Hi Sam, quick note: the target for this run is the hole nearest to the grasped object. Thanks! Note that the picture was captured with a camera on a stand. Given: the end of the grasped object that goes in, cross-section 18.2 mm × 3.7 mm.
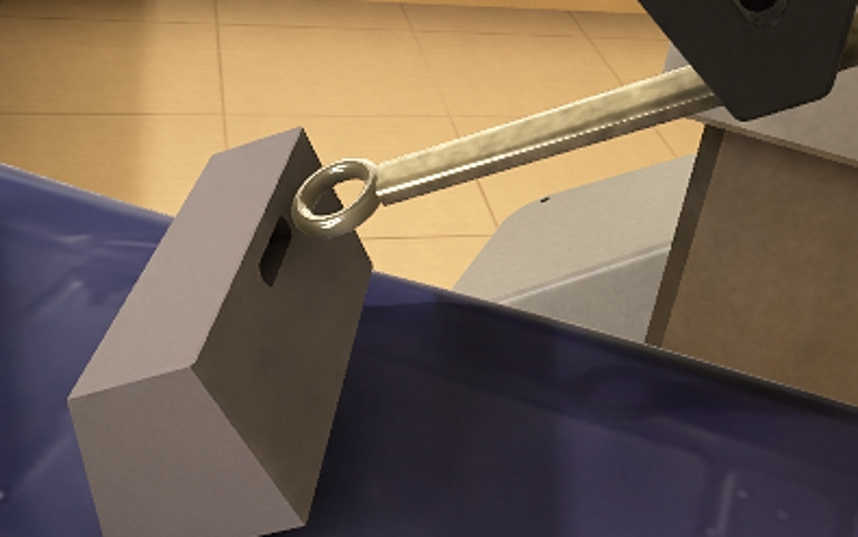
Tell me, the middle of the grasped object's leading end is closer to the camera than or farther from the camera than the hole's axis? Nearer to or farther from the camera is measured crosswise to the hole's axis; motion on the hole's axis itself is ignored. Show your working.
Leading end at (293, 211), hole at (276, 250)
Gap along the axis ≈ 2.3 mm
Pushed straight in, it lands at (281, 214)
Its miss has a component of 17.1 px farther from the camera
Scale that way ≈ 2.33 px/mm
Offset = 17.1 / 2.33 = 7.3 mm
=> Farther
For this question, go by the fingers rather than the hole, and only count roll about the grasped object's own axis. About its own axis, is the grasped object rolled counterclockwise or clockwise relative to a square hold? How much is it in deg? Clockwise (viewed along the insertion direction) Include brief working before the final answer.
Across its leading end, its midline runs from (287, 203) to (298, 218)
Square in the fingers, that would run from (288, 202) to (298, 220)
So it's rolled about 13° counterclockwise
=> 13° counterclockwise
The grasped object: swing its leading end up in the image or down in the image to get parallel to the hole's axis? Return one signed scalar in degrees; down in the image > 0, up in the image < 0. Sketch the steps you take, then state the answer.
Leading end at (293, 211)
50 mm back along its center line: (557, 130)
If it were straight, that would be at (558, 130)
The difference has a component of 0.9 px up in the image
At about 6.18 px/mm, that's 0.9 / 6.18 = 0.1 mm
Its tail end leans asin(0.1 / 50) = 0° that way
=> 0
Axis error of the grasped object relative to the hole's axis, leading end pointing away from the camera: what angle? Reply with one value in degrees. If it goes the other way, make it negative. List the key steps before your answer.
If it were straight, the grasped object would be seen about 67° from end-on
It's seen about 66° from end-on
Its tail end leans 67 - 66 = 1° closer to the camera, so its leading end points farther from the camera
=> 1
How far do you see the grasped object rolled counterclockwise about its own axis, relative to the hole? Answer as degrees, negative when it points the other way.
13
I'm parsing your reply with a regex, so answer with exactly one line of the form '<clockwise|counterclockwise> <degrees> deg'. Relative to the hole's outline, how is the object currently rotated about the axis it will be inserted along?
counterclockwise 13 deg
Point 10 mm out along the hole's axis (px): (327, 234)
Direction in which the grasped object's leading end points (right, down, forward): [-0.95, 0.22, 0.23]
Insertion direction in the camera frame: [-0.95, 0.23, 0.21]
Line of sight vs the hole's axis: 65°
